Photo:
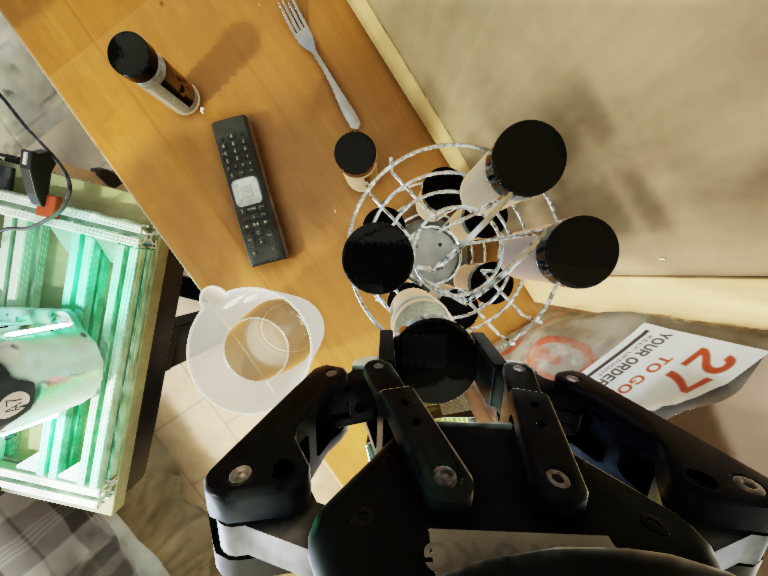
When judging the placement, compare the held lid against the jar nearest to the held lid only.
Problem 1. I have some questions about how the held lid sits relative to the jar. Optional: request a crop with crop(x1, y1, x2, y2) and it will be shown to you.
crop(350, 260, 520, 430)
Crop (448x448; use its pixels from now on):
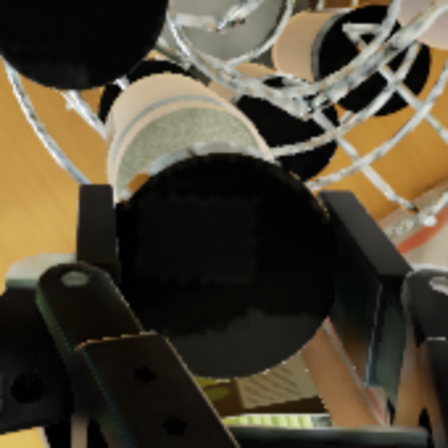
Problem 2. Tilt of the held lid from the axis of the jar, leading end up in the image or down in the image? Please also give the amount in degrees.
0.0 degrees
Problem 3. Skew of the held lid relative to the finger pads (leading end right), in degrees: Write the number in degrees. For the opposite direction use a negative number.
1.3
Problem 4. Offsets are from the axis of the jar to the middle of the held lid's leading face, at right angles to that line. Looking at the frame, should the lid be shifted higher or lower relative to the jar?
Higher
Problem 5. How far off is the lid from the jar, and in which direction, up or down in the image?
6.4 mm down
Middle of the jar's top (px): (189, 175)
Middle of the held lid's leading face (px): (214, 248)
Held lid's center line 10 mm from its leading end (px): (221, 264)
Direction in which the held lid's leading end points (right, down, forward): [0.02, -0.08, 1.00]
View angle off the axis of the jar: 13.8 degrees
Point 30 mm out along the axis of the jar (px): (205, 204)
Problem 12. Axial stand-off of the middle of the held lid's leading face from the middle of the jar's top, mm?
Hard to tell when looking along the axis: roughly 37 to 59 mm. A side view would help.
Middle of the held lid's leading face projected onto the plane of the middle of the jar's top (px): (191, 200)
